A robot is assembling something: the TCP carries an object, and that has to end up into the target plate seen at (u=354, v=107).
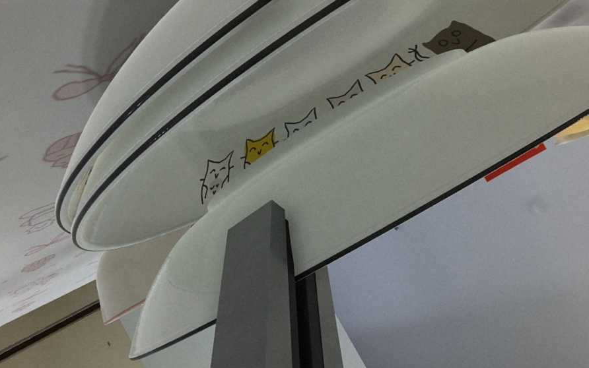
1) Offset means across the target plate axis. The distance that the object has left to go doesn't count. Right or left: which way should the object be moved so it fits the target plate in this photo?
right
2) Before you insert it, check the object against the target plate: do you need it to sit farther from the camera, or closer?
Closer
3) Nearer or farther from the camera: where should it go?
nearer
